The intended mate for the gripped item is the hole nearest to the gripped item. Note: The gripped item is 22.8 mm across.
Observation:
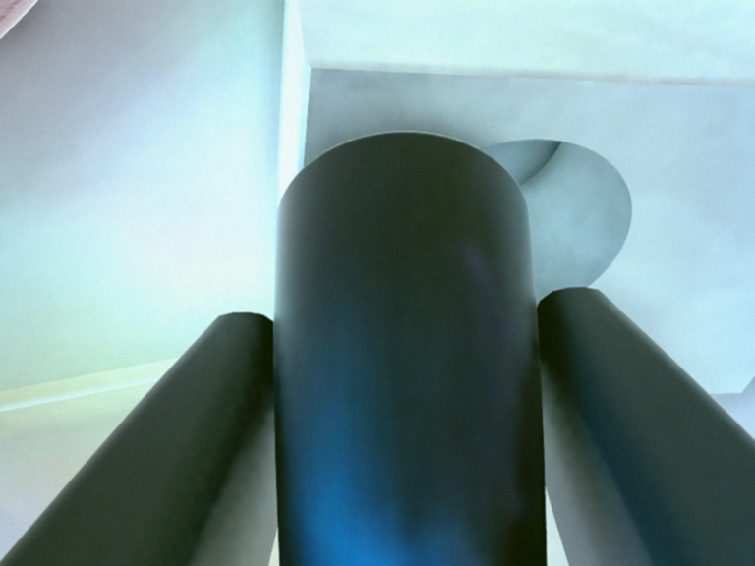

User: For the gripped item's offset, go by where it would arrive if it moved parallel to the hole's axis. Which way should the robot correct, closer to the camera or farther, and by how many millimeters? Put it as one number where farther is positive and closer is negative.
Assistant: +13.3 mm
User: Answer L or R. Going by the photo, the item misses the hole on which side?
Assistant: L
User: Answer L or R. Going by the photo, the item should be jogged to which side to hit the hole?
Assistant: R
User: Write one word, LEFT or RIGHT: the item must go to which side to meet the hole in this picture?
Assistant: RIGHT
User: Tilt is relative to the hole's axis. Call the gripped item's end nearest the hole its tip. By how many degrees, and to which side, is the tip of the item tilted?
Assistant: 7° to the right
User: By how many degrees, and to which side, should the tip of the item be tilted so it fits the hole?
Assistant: 7° to the left
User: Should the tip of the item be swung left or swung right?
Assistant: It should be swung left.
